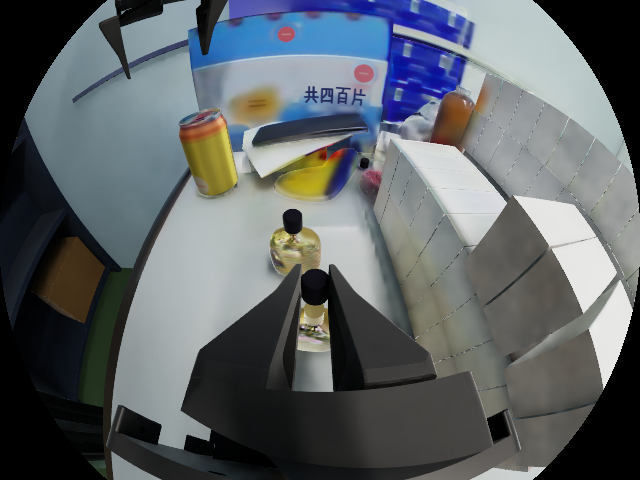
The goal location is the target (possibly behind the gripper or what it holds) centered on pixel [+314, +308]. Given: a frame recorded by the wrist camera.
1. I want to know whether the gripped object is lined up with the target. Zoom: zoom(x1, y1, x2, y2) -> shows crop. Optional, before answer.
zoom(270, 230, 370, 330)
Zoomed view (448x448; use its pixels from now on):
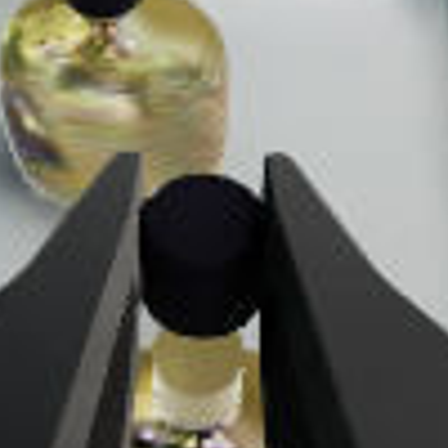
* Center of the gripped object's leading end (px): [201, 289]
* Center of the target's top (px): [198, 353]
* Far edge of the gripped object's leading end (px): [202, 241]
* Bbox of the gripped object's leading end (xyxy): [139, 241, 264, 341]
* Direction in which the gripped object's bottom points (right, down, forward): [-0.03, 0.77, 0.64]
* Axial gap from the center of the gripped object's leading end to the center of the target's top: 5.3 mm
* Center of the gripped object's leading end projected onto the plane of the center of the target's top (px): [201, 307]
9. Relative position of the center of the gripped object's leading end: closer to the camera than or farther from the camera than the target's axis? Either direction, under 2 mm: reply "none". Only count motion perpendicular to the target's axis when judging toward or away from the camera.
Farther
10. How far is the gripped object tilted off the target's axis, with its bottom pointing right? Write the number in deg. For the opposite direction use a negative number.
0
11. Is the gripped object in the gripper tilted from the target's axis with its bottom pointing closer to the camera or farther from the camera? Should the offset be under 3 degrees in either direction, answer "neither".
Closer
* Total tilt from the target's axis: 11 degrees
